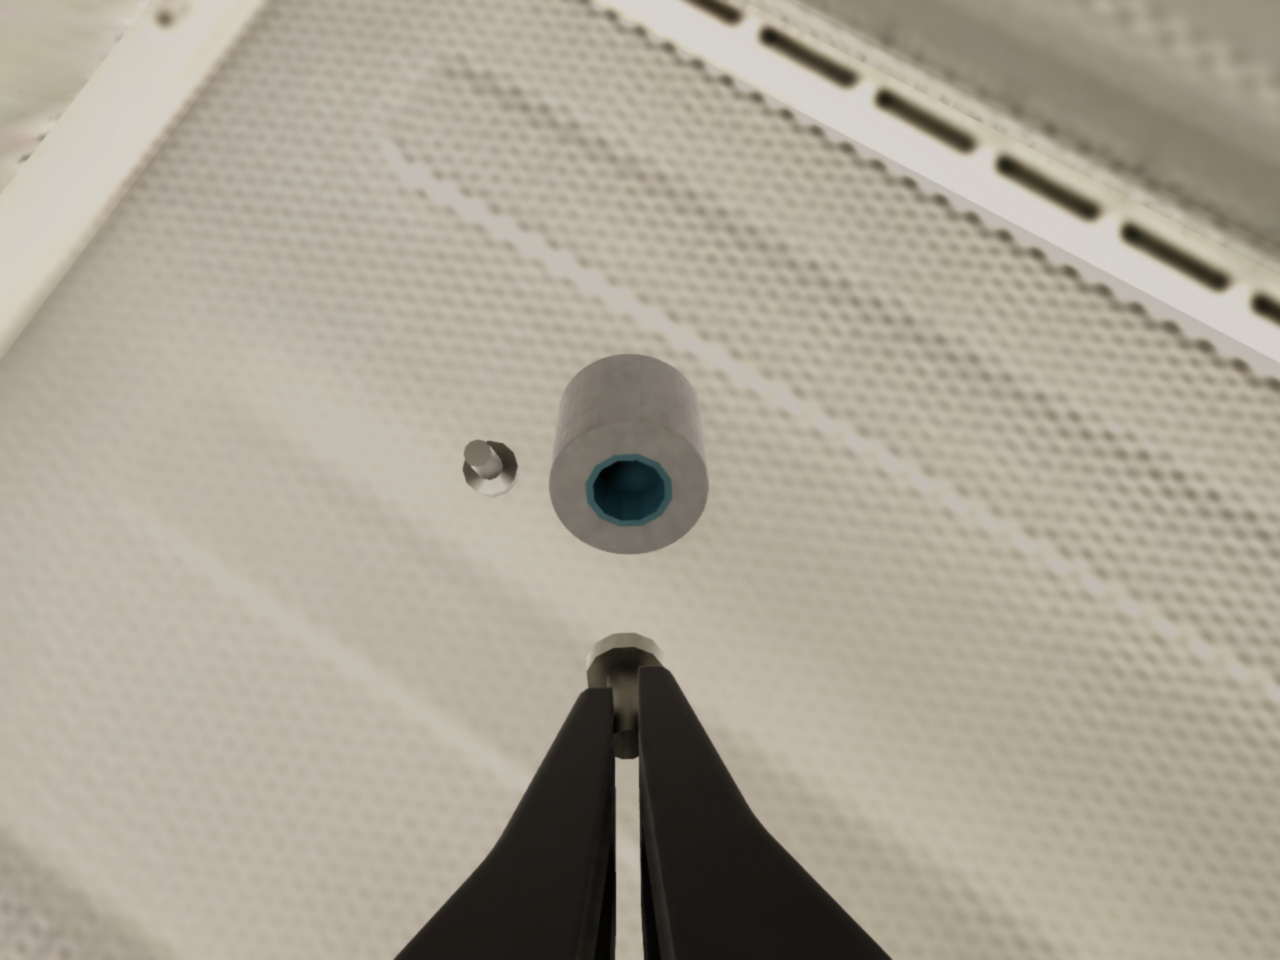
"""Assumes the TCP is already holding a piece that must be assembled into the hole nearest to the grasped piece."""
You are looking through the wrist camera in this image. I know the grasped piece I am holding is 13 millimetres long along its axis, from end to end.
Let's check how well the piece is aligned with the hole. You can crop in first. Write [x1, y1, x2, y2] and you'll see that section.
[420, 370, 840, 790]
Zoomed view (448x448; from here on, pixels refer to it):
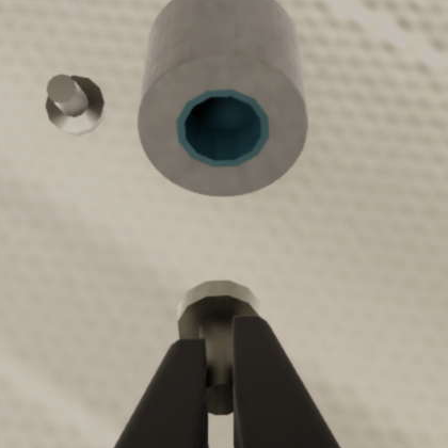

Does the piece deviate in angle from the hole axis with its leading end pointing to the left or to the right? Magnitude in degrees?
Left, 1°

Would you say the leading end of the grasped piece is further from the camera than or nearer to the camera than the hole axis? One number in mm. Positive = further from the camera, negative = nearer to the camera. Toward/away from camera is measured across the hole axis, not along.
2.4

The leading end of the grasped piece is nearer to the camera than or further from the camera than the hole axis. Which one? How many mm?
Further, 2.4 mm

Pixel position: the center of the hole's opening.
(222, 129)

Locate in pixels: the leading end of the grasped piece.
(219, 312)

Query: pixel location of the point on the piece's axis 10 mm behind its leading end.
(220, 378)

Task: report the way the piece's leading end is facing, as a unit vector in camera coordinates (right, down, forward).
[-0.02, -0.52, 0.85]

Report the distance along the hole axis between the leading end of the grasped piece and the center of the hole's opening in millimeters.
32.9 mm

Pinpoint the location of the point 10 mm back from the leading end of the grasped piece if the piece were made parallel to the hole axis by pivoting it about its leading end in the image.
(219, 379)

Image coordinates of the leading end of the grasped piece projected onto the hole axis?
(221, 295)

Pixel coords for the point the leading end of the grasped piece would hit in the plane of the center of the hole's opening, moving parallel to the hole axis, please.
(221, 144)

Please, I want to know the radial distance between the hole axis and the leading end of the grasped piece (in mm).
2.5 mm
